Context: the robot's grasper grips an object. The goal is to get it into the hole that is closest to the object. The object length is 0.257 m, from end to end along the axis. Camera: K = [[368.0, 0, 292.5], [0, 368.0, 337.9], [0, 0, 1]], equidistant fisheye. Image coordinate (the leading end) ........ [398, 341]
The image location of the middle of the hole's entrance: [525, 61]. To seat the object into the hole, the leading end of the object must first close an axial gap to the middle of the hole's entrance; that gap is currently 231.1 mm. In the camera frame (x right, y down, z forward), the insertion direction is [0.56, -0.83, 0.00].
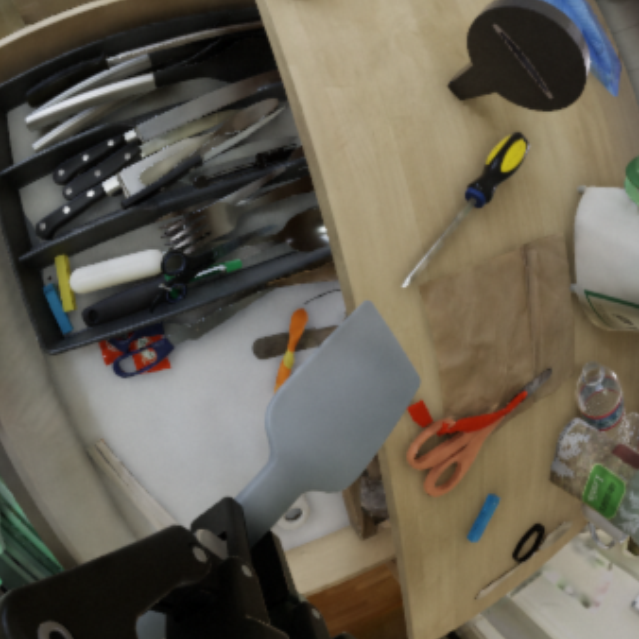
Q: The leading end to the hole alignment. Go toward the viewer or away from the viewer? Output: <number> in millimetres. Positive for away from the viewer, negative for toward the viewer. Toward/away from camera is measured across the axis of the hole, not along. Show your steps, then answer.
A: Leading end at [398, 341], hole at [525, 61]
Gap along the axis ≈ 231.1 mm
Pushed straight in, it lands at [542, 71]
Its miss has a component of 0.0 px toward the viewer
Scale that way ≈ 0.99 px/mm
Offset = 0.0 / 0.99 = 0.0 mm
Answer: 0.0
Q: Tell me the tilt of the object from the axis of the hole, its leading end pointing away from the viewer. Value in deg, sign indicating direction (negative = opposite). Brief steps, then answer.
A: If it were straight, the object would be seen about 81° from end-on
It's seen about 57° from end-on
Its tail end leans 81 - 57 = 24° toward the viewer, so its leading end points away from the viewer
Answer: 24
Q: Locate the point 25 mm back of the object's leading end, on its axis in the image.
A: [369, 378]
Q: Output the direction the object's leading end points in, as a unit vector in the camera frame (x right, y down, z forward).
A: [0.64, -0.66, 0.39]
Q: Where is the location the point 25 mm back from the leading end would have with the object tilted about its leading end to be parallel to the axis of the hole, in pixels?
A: [369, 385]
